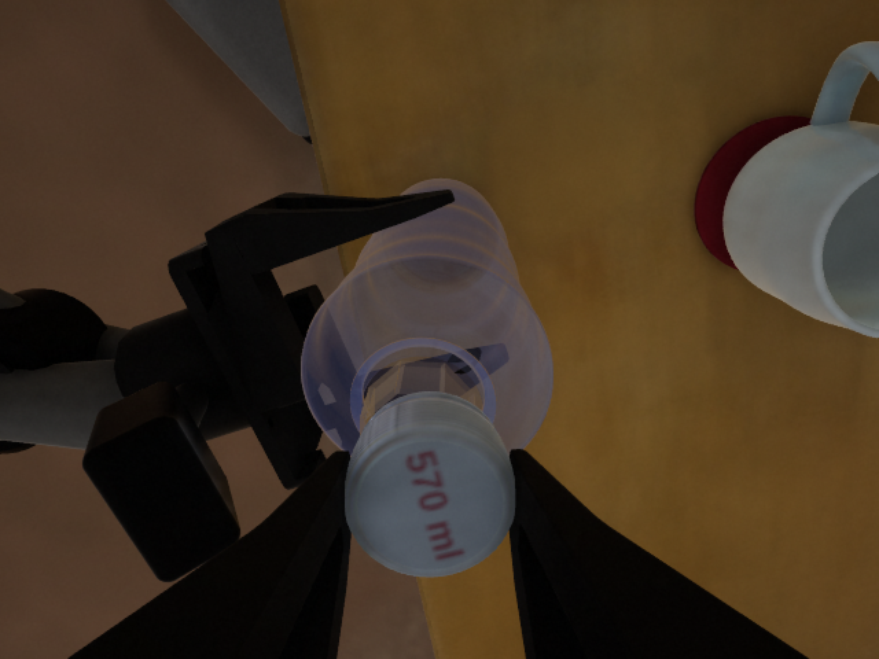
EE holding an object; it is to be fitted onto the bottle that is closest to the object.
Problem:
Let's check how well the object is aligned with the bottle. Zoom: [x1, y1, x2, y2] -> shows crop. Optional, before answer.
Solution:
[320, 340, 560, 580]
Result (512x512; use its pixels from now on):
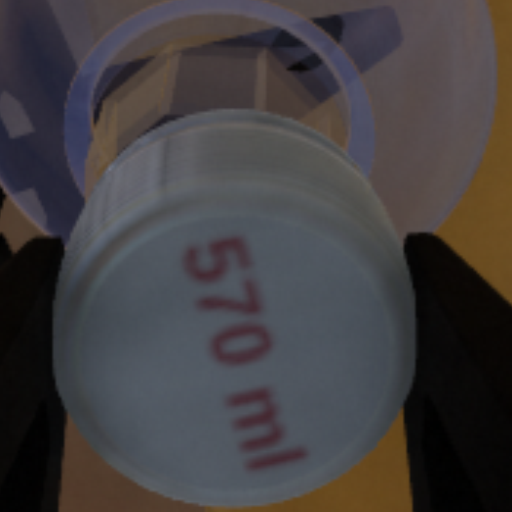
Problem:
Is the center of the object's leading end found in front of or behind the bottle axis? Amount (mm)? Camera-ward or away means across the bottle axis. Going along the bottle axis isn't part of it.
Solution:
1 mm behind
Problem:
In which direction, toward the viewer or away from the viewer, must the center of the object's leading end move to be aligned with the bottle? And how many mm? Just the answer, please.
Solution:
1 mm toward
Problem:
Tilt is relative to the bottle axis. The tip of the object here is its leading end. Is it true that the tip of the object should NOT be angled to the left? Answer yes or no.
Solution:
yes
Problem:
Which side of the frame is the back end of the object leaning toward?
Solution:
Right
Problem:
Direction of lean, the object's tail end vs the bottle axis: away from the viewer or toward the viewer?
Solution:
Toward
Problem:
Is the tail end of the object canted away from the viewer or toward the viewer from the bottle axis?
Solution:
Toward
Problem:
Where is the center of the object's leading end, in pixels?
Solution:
x=233, y=253
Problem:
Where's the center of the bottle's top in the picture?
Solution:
x=207, y=216
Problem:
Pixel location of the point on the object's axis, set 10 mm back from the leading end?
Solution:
x=234, y=305
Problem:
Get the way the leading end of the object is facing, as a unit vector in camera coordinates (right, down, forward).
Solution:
[-0.03, -0.27, 0.96]
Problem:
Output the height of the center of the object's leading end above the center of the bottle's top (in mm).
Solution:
4
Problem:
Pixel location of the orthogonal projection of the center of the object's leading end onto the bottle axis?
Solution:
x=205, y=238
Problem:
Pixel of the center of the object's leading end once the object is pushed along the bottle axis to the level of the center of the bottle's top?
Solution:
x=234, y=231
